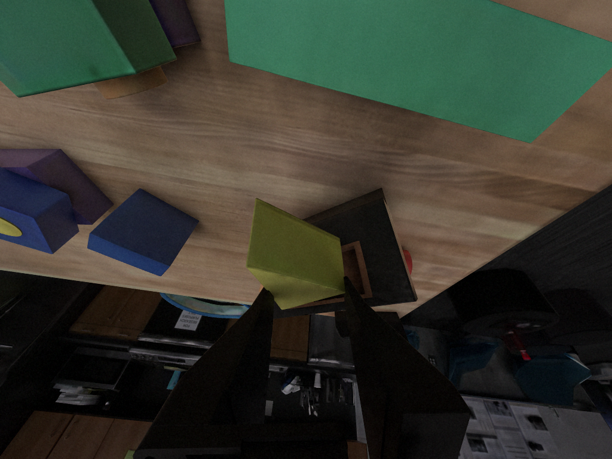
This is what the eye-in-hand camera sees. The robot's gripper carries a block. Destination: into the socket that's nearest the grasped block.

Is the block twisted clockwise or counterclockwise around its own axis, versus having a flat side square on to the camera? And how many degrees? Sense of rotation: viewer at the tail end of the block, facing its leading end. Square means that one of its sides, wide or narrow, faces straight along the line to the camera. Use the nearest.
counterclockwise, 24 deg

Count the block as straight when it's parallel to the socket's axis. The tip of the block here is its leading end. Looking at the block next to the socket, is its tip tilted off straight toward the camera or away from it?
Its tip is tilted off toward the camera.

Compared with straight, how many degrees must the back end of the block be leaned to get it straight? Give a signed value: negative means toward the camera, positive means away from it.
-19°

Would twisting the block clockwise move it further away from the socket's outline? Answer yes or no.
No

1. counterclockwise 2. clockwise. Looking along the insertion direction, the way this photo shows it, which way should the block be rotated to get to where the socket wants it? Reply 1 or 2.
2

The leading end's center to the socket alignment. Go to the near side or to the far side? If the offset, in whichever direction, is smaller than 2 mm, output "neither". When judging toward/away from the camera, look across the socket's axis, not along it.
far side

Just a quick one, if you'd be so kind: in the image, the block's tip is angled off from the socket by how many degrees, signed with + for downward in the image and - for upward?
+10°

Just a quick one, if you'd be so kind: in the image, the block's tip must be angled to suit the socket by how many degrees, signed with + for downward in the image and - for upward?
-10°
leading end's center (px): (309, 277)
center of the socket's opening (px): (321, 277)
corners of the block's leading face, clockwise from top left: (284, 267), (341, 238), (348, 292), (282, 310)
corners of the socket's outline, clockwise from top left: (286, 264), (354, 245), (365, 294), (292, 305)
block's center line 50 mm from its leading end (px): (254, 262)
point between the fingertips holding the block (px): (309, 285)
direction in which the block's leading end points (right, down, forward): [0.75, 0.33, 0.57]
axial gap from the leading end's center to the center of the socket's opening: 27.7 mm
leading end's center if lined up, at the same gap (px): (306, 276)
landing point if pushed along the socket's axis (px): (324, 277)
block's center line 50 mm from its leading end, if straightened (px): (268, 276)
